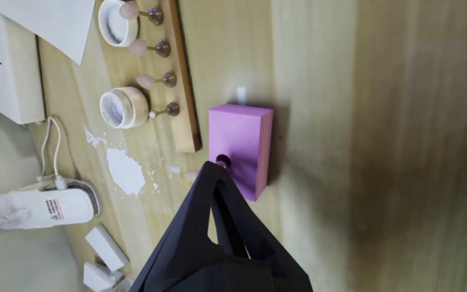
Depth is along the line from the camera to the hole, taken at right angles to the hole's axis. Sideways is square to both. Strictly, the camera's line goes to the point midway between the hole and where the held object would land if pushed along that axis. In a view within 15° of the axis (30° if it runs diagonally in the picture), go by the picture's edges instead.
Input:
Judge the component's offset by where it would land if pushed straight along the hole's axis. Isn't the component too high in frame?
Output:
No
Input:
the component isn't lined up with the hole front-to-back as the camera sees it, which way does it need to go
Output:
forward, toward the camera
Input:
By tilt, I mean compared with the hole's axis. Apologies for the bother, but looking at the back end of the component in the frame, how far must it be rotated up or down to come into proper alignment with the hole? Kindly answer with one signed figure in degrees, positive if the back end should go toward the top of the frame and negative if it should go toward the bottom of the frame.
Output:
-14°
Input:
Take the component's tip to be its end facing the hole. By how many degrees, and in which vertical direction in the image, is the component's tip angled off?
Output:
14° down
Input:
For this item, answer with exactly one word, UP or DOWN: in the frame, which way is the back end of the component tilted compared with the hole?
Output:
UP
